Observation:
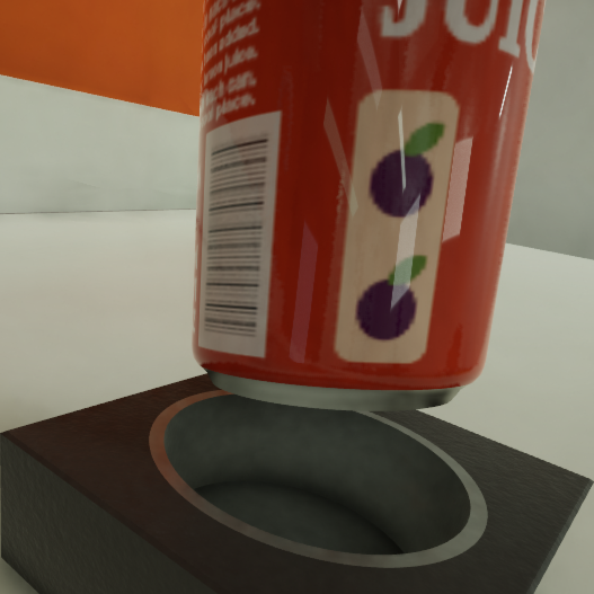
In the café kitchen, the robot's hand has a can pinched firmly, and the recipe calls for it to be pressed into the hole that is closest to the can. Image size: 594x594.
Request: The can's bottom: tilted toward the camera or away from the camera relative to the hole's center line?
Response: toward

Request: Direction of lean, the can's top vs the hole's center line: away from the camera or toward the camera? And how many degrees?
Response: away, 11°

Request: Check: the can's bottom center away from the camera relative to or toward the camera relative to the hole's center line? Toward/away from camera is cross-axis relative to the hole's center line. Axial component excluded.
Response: away

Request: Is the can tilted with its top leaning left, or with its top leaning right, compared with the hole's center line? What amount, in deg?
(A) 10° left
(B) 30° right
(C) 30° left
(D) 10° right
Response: A

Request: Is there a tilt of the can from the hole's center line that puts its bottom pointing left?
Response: no
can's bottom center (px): [326, 387]
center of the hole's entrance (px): [312, 455]
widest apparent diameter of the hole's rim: 315 px
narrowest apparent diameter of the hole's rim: 142 px
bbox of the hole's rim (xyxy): [163, 393, 470, 554]
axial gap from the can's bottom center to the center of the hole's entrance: 9 mm
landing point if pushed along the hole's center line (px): [315, 425]
